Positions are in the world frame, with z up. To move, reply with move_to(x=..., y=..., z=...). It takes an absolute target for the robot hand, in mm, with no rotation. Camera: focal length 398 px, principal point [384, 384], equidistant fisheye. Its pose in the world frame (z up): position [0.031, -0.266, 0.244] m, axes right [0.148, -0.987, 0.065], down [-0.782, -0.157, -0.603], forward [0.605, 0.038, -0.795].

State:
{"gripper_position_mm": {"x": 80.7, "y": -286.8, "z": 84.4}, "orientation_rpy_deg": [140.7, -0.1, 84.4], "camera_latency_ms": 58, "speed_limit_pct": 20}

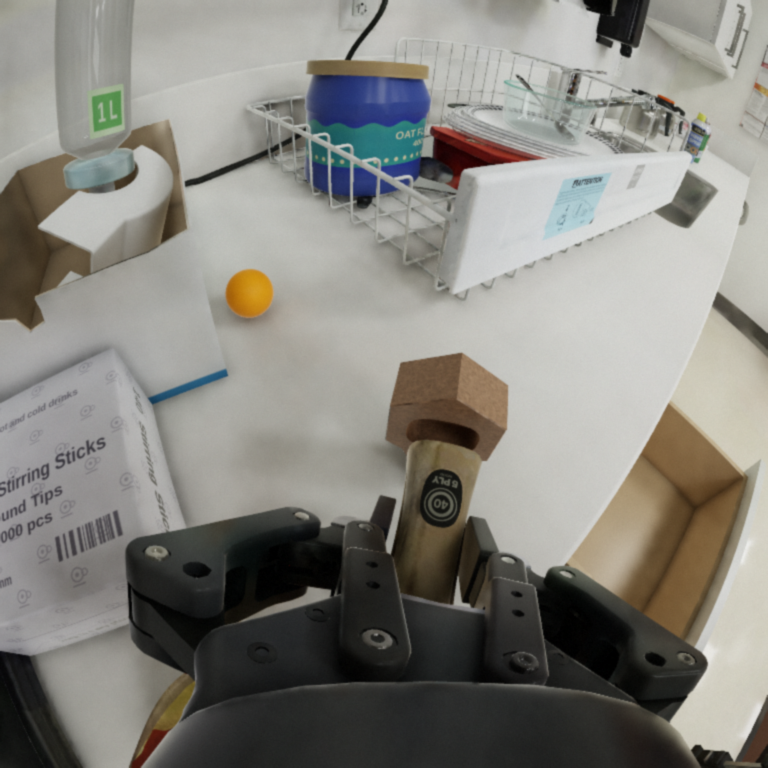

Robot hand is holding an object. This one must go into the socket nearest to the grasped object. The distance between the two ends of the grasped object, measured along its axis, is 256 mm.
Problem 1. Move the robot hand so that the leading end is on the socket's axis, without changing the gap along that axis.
move_to(x=80.8, y=-284.9, z=79.5)
